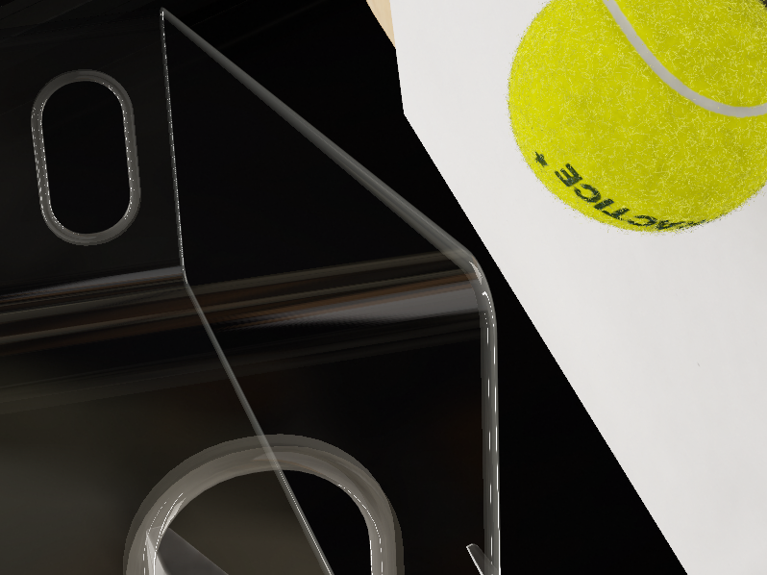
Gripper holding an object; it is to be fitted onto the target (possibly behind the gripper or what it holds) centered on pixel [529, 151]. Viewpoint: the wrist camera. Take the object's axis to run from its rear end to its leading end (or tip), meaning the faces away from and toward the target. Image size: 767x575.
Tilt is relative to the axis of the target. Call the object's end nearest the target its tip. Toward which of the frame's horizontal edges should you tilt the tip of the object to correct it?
Toward the top edge

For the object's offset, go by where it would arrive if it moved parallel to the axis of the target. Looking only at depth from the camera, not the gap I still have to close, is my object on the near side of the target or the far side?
It's on the near side.

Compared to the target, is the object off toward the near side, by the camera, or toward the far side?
Toward the near side, 8.5 mm.

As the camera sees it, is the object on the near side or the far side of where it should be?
the near side

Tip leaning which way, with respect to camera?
Away from the camera.

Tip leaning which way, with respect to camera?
Away from the camera.
